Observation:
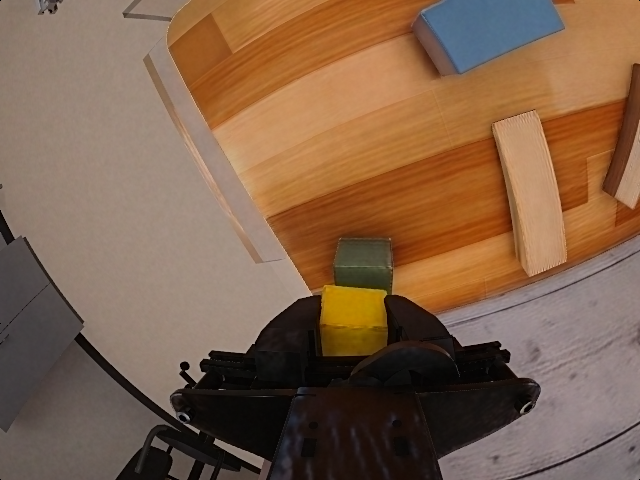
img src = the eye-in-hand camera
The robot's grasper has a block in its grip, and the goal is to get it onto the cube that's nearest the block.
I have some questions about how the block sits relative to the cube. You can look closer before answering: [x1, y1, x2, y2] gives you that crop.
[260, 240, 430, 410]
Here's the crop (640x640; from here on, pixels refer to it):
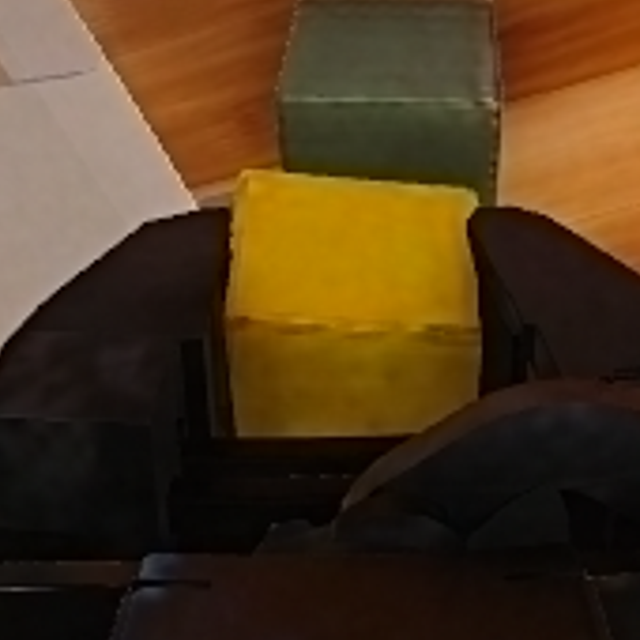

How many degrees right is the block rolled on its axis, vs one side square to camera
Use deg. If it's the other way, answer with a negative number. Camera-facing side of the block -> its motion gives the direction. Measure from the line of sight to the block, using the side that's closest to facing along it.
8

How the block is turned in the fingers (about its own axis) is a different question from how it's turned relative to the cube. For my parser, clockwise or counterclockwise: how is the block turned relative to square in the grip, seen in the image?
clockwise

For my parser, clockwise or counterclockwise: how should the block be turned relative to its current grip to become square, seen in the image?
counterclockwise

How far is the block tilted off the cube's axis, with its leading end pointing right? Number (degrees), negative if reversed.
-5

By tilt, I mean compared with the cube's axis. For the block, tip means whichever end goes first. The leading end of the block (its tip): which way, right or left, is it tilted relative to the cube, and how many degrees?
Left, 5°

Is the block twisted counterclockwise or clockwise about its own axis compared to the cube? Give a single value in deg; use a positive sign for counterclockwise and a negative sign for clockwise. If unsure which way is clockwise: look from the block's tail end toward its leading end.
-9

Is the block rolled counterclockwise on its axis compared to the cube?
no

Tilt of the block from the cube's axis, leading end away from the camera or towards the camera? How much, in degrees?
away, 9°

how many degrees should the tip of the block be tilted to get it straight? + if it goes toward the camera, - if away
+9°

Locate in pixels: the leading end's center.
[344, 271]

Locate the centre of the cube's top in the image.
[388, 187]

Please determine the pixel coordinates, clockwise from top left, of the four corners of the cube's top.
[271, 99], [504, 101], [492, 264], [287, 260]

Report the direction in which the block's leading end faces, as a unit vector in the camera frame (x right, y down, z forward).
[0.08, -0.37, 0.93]

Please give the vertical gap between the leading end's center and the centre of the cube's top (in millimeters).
16.0 mm

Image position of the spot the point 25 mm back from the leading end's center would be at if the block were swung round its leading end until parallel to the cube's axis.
[324, 430]

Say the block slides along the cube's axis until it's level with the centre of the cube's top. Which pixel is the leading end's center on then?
[354, 189]

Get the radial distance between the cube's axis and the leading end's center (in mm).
4.8 mm
